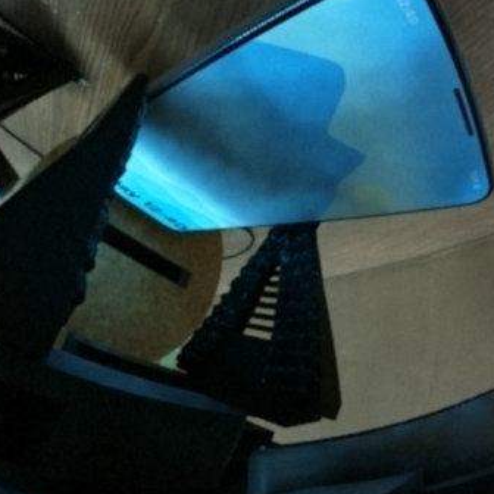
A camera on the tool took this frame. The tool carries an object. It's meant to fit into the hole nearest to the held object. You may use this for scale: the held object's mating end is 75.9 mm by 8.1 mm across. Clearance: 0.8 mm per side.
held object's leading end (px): (125, 190)
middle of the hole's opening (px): (132, 248)
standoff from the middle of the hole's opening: 17.8 mm
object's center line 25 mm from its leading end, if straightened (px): (150, 183)
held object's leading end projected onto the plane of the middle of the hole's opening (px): (110, 195)
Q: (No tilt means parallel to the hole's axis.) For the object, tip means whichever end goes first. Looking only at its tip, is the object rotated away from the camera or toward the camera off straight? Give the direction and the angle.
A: Away from the camera, 2°
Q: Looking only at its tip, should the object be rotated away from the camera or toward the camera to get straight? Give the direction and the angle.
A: Toward the camera, 2°
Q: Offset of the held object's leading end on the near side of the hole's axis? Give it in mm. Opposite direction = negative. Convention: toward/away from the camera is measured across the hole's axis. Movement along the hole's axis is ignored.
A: +9.4
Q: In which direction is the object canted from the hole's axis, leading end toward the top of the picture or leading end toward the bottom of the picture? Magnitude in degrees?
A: 1° up
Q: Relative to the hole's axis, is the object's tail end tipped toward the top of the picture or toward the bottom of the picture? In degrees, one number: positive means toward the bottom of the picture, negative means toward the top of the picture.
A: +1
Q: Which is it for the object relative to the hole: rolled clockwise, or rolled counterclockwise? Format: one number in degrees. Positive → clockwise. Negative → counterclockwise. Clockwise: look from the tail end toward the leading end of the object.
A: 0
